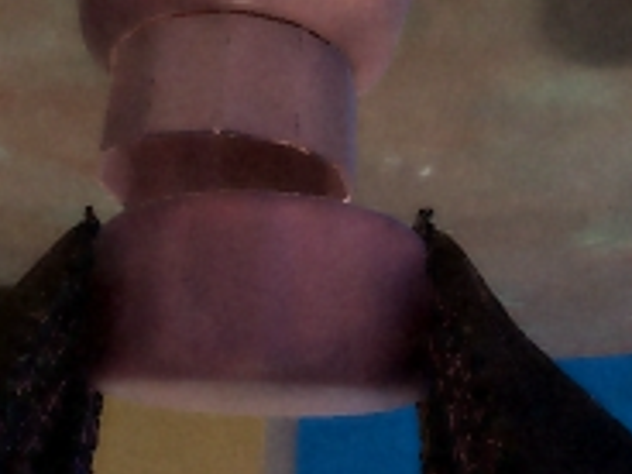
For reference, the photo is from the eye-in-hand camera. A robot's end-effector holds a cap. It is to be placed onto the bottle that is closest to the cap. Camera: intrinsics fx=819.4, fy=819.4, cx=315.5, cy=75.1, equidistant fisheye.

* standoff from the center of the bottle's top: 14 mm
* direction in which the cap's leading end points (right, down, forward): [0.01, -0.87, 0.49]
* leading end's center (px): [262, 244]

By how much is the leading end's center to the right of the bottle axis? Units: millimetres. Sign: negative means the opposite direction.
7
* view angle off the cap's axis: 73°
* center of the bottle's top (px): [223, 188]

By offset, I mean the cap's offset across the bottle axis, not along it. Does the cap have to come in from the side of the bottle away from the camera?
No

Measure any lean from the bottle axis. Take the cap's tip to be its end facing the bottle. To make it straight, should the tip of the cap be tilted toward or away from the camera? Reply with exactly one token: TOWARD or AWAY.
AWAY

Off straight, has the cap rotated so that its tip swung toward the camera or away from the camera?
Toward the camera
